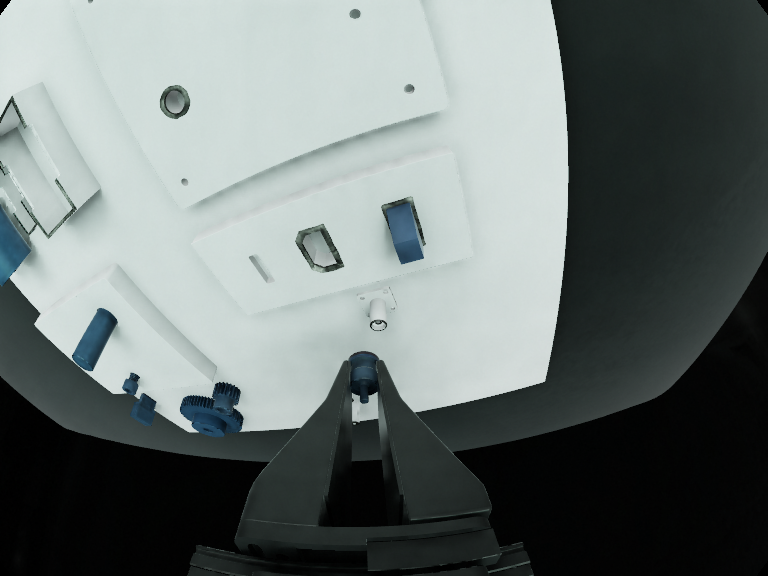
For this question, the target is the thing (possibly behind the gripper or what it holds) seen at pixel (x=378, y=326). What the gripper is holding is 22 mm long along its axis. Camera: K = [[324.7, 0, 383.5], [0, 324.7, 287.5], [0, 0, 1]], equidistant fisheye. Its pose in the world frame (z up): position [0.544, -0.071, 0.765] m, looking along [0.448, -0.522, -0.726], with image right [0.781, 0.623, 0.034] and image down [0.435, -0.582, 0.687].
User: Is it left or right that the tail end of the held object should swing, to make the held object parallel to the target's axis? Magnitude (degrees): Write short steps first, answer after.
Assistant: Leading end at (363, 361)
20 mm back along its center line: (364, 398)
If it were straight, that would be at (363, 401)
The difference has a component of 0.8 px right
At about 2.48 px/mm, that's 0.8 / 2.48 = 0.3 mm
Its tail end leans asin(0.3 / 20) = 1° that way, so its leading end points left
Answer: Left, 1°
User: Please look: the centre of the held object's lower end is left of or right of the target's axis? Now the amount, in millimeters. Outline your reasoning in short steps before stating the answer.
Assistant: Leading end at (363, 361), target at (378, 326)
Gap along the axis ≈ 19.7 mm
Pushed straight on, it lands at (364, 327)
Its miss has a component of 14.5 px left
Scale that way ≈ 2.08 px/mm
Offset = 14.5 / 2.08 = 7.0 mm
Answer: Left, 7.0 mm
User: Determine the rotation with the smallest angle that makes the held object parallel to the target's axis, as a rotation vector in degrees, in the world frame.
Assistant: [6, 4, 0]
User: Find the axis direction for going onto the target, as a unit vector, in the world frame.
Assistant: [0.00, 0.00, -1.00]
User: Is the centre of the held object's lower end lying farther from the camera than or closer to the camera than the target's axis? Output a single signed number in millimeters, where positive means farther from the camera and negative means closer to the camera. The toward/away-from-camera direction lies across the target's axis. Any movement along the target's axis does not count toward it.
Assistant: 0.6
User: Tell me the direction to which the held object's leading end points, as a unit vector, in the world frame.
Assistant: [0.06, -0.11, -0.99]
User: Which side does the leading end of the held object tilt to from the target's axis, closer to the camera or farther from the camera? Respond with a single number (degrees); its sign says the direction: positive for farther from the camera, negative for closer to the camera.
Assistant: 7
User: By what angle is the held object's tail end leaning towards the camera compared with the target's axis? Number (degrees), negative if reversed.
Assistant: 7
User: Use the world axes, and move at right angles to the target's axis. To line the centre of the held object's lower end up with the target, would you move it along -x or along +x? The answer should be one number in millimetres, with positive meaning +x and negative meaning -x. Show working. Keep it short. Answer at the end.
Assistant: Move right ≈ 7.0 mm, along [0.80, 0.61, 0.00]
Move farther from the camera ≈ -0.6 mm, along [0.61, -0.80, 0.00]
x: 7.0 × 0.8 + -0.6 × 0.61 = 5.2 mm
Answer: 5.2
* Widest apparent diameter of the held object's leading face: 32 px
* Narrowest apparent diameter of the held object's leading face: 21 px
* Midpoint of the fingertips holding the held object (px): (365, 371)
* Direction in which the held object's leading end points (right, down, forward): [-0.05, -0.59, 0.81]
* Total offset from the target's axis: 7.0 mm
